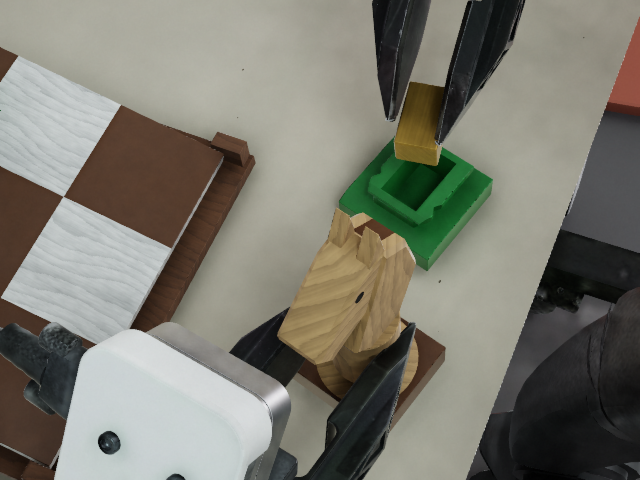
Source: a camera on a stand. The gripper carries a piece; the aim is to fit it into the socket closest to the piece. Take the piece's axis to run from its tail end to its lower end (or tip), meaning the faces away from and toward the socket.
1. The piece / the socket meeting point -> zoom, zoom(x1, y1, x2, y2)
zoom(320, 80, 480, 240)
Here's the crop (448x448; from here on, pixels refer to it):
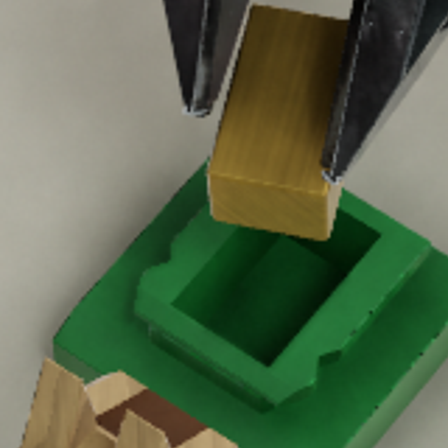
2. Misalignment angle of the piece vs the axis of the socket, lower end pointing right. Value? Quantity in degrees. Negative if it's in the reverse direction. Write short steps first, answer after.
Lower end at [291, 146]
10 mm back along its center line: [289, 112]
If it were straight, that would be at [292, 103]
The difference has a component of 3.0 px left
At about 7.71 px/mm, that's 3.0 / 7.71 = 0.4 mm
Its tail end leans asin(0.4 / 10) = 2° that way, so its lower end points right
Answer: 2
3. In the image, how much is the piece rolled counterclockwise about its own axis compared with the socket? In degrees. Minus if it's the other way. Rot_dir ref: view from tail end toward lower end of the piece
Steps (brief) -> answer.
Across its lower end, its midline runs from [232, 135] to [350, 157]
Matched to the socket, that would run from [243, 115] to [340, 177]
So it's rolled about 23° counterclockwise
Answer: 23
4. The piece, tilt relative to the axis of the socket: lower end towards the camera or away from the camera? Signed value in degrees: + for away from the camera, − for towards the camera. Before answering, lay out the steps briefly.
If it were straight, the piece would be seen about 34° from end-on
It's seen about 27° from end-on
Its tail end leans 34 - 27 = 7° towards the camera, so its lower end points away from the camera
Answer: 7
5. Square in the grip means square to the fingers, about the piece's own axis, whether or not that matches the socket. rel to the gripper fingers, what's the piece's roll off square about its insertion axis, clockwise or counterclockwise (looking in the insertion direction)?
counterclockwise
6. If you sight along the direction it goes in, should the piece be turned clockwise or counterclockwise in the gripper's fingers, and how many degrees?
Clockwise, 8 degrees
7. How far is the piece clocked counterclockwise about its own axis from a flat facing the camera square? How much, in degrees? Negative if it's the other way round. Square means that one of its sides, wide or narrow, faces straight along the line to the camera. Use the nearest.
-16
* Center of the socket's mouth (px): [276, 269]
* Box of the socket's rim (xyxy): [168, 173, 383, 369]
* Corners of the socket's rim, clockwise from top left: [284, 173], [383, 234], [268, 369], [168, 304]
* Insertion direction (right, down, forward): [0.07, 0.47, 0.88]
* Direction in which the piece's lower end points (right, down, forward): [0.12, 0.35, 0.93]
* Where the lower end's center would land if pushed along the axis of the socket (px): [287, 272]
